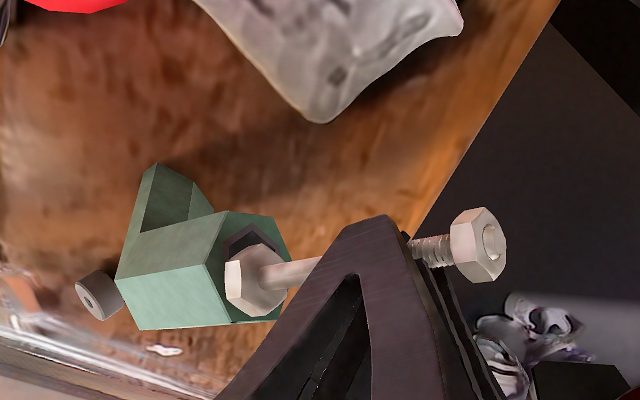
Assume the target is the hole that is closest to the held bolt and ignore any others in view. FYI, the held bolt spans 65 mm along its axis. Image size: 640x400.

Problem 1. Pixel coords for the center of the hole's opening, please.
(253, 266)
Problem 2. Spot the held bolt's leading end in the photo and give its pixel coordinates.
(248, 281)
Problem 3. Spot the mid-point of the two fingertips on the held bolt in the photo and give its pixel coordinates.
(387, 249)
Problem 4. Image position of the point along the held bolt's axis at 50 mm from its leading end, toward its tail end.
(423, 253)
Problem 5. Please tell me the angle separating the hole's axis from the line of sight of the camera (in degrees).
44 degrees
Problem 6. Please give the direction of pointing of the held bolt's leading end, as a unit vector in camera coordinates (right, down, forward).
[-0.74, 0.19, 0.65]
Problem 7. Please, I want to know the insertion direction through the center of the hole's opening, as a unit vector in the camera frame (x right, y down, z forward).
[-0.75, 0.18, 0.63]
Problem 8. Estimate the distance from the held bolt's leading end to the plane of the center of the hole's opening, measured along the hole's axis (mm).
1.9 mm
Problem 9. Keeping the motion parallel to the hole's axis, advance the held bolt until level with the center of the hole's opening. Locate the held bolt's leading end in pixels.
(242, 282)
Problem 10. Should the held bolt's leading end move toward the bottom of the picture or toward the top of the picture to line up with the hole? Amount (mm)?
up, 3.4 mm
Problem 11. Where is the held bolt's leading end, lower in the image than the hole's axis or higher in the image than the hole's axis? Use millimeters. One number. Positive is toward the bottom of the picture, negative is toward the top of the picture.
3.4
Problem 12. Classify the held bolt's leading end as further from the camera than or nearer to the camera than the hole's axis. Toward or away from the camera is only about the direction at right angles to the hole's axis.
nearer
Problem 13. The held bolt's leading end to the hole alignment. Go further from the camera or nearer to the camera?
further
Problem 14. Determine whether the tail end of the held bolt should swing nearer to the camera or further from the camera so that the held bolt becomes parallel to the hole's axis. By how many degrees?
further, 1 degree
